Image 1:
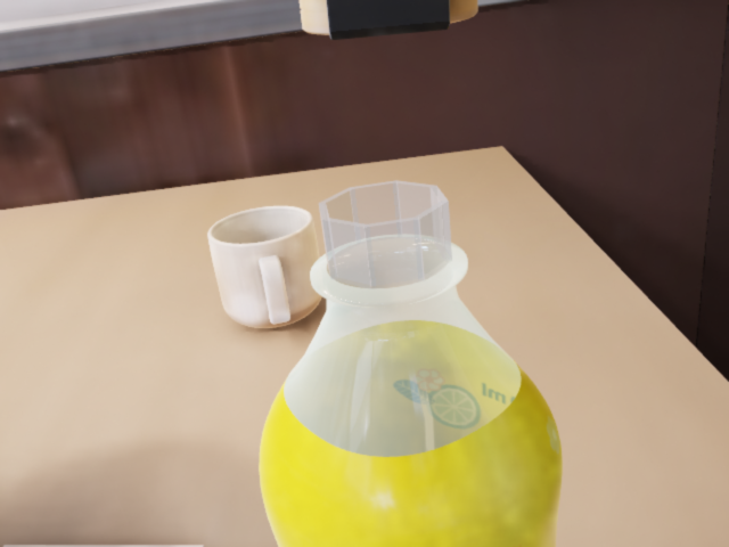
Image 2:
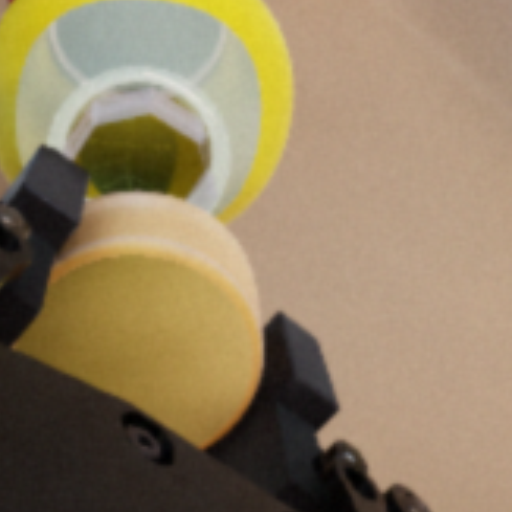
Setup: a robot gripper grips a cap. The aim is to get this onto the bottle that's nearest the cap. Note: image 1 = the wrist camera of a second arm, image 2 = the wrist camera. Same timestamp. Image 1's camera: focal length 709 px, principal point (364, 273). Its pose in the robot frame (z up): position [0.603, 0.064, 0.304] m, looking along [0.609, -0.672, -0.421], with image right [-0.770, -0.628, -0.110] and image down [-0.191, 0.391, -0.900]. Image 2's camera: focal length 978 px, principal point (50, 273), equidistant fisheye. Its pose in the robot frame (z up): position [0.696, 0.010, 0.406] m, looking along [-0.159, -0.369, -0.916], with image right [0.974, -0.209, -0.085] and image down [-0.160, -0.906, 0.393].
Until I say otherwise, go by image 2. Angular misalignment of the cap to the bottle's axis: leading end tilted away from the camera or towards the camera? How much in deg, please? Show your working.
Leading end at (135, 304)
10 mm back along its center line: (134, 339)
If it were straight, that would be at (135, 338)
The difference has a component of 0.8 px away from the camera
At about 7.34 px/mm, that's 0.8 / 7.34 = 0.1 mm
Its rear end leans asin(0.1 / 10) = 1° that way, so its leading end points towards the camera
Answer: Towards, 1 deg
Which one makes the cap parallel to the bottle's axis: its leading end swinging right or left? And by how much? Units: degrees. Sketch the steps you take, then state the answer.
Leading end at (135, 304)
10 mm back along its center line: (134, 339)
If it were straight, that would be at (135, 338)
The difference has a component of 0.8 px left
At about 8.23 px/mm, that's 0.8 / 8.23 = 0.1 mm
Its rear end leans asin(0.1 / 10) = 1° that way, so its leading end points right
Answer: Left, 1 deg
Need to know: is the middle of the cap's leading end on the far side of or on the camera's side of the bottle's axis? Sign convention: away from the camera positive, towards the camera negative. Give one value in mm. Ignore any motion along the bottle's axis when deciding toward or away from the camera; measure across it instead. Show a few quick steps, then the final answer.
Image 2: leading end at (135, 304), bottle at (137, 183)
Image 1: leading end at (389, 21), bottle at (381, 202)
Let g be the gap along the axis, d the offset away from image 2's camera, and s the offset to the right in image 2
s ≈ -0.1 mm
In image 2 it looks 15.8 mm out along the axis: 0.31 g + 0.95 d = 15.8
In image 1 it looks 32.0 mm out along the axis: 0.94 g + 0.21 d + 0.26 s = 32.0
Solving: g = 32.7 mm, d = 5.9 mm
Answer: +5.9
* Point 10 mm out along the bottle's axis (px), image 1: (376, 152)
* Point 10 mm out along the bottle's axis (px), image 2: (137, 203)
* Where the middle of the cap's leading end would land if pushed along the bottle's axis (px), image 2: (136, 218)
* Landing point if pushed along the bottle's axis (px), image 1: (405, 193)
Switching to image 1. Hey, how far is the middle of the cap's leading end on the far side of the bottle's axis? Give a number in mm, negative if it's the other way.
+3.8
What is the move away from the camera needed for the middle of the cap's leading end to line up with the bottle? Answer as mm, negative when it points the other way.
-3.8
